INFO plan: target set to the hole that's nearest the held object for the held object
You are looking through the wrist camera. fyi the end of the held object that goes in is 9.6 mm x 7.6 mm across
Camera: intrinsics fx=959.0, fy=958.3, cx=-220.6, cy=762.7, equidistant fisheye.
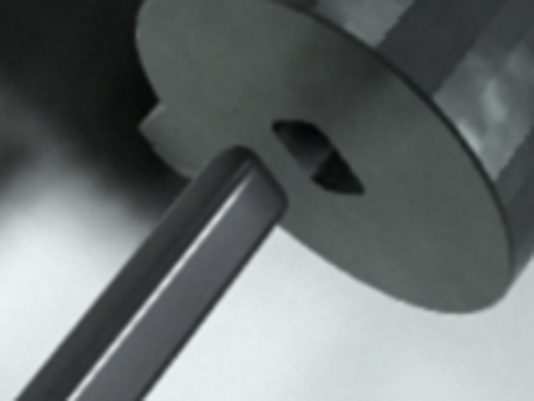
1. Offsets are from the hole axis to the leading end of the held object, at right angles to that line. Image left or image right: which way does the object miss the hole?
Image left

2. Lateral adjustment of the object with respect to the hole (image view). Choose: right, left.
Right

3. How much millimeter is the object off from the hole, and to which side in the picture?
3.9 mm to the left
